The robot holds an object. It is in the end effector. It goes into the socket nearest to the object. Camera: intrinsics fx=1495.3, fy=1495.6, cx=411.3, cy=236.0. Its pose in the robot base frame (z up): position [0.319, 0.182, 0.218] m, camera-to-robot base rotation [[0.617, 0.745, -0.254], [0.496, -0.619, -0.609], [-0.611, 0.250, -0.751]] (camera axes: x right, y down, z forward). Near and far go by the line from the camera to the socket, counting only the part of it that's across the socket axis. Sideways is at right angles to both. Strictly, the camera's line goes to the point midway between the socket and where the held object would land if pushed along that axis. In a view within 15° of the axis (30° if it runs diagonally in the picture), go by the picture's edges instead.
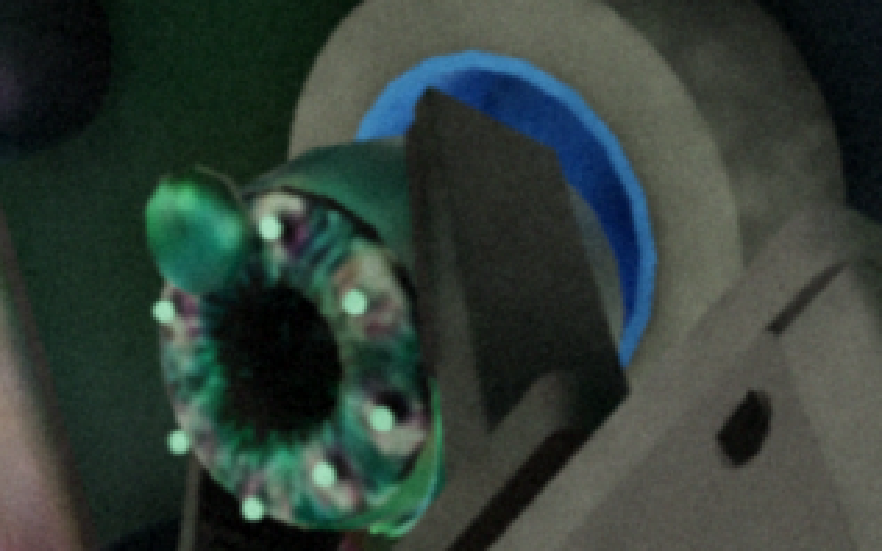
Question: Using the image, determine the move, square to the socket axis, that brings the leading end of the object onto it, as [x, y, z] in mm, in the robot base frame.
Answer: [-7.9, 1.1, 0.0]
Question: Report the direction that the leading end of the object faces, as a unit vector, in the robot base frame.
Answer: [0.05, -0.13, -0.99]
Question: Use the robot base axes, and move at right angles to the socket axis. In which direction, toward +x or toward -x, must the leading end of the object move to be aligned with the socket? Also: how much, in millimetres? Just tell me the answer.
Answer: 7.9 mm -x
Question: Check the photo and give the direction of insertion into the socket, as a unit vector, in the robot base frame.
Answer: [0.00, 0.00, -1.00]
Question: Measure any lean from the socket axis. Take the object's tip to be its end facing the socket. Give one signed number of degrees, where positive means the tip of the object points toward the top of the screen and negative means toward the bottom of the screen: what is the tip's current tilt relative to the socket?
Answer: -5.0
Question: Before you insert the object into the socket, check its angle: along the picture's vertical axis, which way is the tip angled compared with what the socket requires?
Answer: Down
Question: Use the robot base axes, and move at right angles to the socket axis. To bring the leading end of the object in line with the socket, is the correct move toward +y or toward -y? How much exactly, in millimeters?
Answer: 1.1 mm +y
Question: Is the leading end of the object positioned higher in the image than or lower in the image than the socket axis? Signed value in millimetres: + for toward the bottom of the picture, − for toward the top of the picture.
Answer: 7.9
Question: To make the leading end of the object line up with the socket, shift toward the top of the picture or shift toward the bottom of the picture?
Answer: Up
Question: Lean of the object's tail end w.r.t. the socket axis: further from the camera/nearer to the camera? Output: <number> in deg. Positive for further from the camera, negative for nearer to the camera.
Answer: -6.1
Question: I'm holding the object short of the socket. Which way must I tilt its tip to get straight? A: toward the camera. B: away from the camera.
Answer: A
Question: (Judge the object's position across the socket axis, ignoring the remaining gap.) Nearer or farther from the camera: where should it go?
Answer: farther
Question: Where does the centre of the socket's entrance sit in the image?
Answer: (488, 238)
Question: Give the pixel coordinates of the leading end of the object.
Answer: (481, 298)
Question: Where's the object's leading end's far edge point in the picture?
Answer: (363, 349)
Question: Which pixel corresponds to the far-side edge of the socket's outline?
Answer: (375, 292)
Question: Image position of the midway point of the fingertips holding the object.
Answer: (366, 294)
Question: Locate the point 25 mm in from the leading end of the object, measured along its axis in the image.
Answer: (383, 329)
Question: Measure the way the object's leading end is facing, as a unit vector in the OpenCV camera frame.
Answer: [0.57, -0.13, 0.81]
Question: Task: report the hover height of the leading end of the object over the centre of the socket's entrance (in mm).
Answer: 9.6
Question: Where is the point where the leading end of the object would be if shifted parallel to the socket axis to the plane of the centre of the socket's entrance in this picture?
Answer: (517, 281)
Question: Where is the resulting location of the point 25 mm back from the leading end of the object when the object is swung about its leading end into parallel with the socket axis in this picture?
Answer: (375, 350)
